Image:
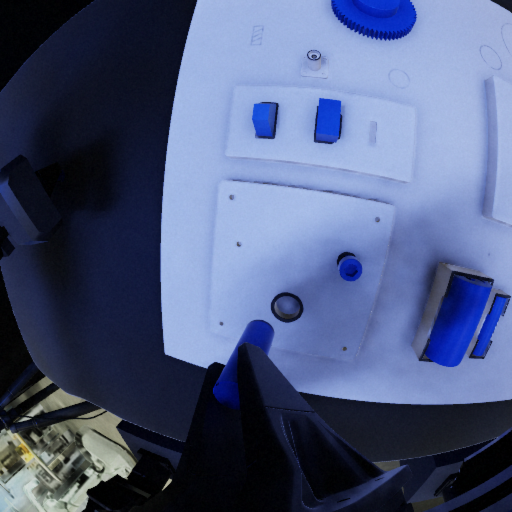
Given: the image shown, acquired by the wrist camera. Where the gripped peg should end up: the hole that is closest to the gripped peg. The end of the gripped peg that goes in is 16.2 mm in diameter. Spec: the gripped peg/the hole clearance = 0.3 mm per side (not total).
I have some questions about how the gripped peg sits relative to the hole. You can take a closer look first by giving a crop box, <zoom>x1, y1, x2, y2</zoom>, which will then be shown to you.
<zoom>200, 270, 350, 420</zoom>
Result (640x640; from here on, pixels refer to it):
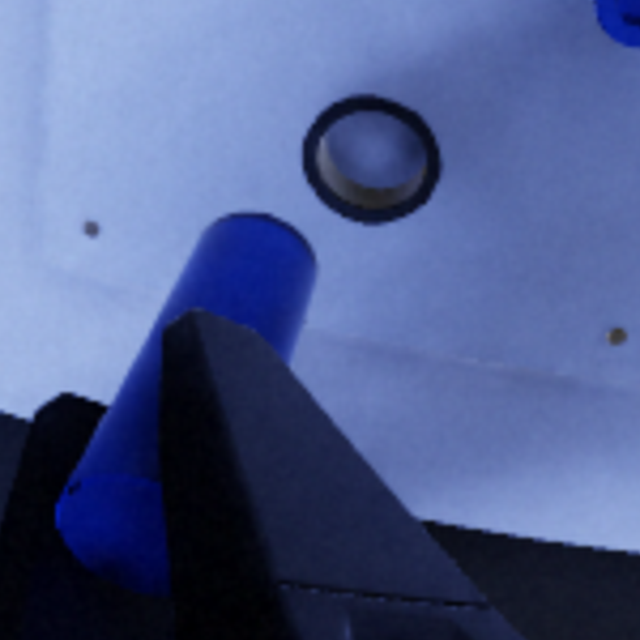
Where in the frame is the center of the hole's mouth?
(371, 162)
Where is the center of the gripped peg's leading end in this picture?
(256, 263)
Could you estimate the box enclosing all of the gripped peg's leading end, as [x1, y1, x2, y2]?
[195, 209, 318, 315]
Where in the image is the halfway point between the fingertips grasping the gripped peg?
(144, 377)
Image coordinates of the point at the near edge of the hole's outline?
(389, 114)
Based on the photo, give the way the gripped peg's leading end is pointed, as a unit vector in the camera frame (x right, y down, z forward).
[0.23, -0.25, 0.94]
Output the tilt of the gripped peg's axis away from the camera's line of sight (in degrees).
34°
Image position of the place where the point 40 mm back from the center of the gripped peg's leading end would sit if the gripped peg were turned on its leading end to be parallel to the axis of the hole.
(160, 464)
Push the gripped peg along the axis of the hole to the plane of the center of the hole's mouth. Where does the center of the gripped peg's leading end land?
(306, 153)
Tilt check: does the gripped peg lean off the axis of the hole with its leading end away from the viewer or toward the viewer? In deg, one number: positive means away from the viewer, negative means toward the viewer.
-1
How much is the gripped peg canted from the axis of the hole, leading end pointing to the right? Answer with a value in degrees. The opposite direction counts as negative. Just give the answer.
-1
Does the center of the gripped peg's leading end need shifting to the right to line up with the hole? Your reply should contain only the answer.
Yes
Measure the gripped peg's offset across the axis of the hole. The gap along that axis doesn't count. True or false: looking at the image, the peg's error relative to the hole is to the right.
False
